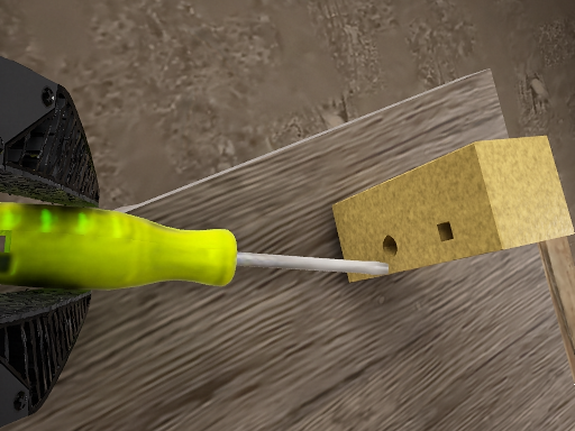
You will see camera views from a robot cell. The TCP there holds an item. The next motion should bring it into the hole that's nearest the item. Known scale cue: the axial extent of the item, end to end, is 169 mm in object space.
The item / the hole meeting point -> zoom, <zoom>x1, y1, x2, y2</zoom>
<zoom>320, 210, 440, 330</zoom>
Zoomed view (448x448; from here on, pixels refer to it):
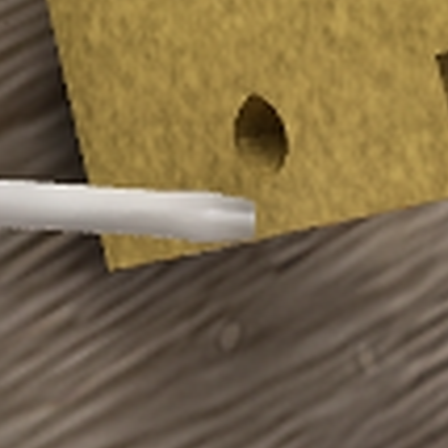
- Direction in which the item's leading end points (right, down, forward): [0.87, 0.10, 0.48]
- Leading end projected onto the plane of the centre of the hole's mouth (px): [255, 219]
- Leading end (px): [252, 220]
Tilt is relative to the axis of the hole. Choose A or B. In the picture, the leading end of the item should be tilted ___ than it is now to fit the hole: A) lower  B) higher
B
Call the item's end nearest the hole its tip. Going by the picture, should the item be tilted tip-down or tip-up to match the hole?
tip-up
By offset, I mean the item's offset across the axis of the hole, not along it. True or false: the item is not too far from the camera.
False
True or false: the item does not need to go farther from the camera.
True
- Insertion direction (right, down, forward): [0.86, -0.12, 0.49]
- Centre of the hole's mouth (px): [260, 138]
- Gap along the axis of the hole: 0.5 mm
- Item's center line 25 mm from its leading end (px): [73, 208]
